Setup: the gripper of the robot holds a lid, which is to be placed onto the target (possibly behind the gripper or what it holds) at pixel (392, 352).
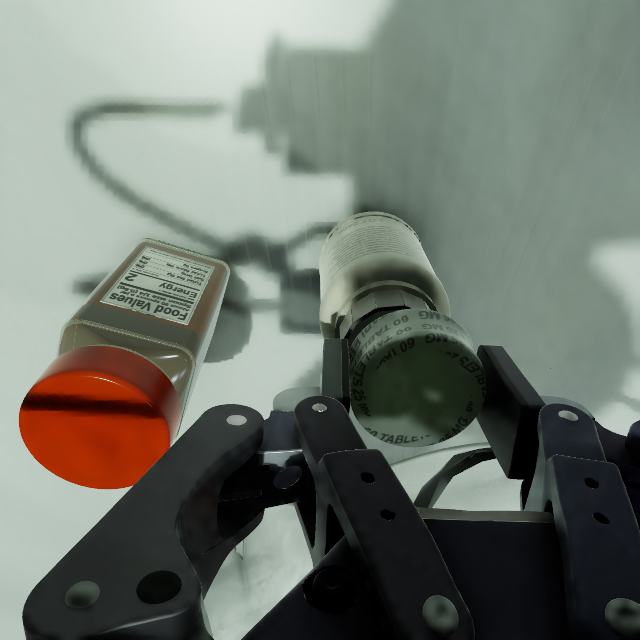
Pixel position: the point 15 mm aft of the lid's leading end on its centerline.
(418, 395)

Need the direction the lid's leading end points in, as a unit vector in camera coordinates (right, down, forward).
[0.00, -0.46, 0.89]

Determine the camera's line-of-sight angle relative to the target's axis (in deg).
31°

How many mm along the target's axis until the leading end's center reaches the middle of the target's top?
10 mm

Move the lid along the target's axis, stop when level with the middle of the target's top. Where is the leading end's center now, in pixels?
(405, 349)

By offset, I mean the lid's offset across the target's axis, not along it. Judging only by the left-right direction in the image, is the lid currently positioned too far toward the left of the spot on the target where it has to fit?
No

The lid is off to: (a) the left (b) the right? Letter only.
b

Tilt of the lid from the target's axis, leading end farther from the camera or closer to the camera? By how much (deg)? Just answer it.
0°

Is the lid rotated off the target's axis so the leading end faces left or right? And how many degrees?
Right, 1°
